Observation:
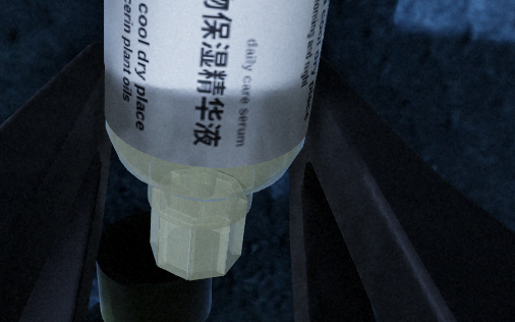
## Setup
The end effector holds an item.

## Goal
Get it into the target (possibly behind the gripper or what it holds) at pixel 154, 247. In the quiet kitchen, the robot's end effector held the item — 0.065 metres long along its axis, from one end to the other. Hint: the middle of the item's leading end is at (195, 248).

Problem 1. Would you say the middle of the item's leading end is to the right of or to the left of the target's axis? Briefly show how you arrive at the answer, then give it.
Leading end at (195, 248), target at (154, 247)
Gap along the axis ≈ 1.5 mm
Pushed straight in, it lands at (195, 255)
Its miss has a component of 41.0 px right
Scale that way ≈ 6.48 px/mm
Offset = 41.0 / 6.48 = 6.3 mm
Answer: right

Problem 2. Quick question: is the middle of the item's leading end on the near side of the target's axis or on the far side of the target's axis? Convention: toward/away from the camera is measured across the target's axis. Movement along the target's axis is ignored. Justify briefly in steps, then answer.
Leading end at (195, 248), target at (154, 247)
Gap along the axis ≈ 1.5 mm
Pushed straight in, it lands at (195, 255)
Its miss has a component of 9.5 px to the near side
Scale that way ≈ 4.42 px/mm
Offset = 9.5 / 4.42 = 2.1 mm
Answer: near side

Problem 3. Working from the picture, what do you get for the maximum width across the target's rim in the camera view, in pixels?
100

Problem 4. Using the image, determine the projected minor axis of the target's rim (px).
67

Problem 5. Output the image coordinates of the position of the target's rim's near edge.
(153, 283)

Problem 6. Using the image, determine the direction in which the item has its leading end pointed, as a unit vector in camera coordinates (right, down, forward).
[-0.07, 0.87, 0.48]

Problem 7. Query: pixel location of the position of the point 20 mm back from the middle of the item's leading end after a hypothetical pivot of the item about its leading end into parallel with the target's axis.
(195, 137)
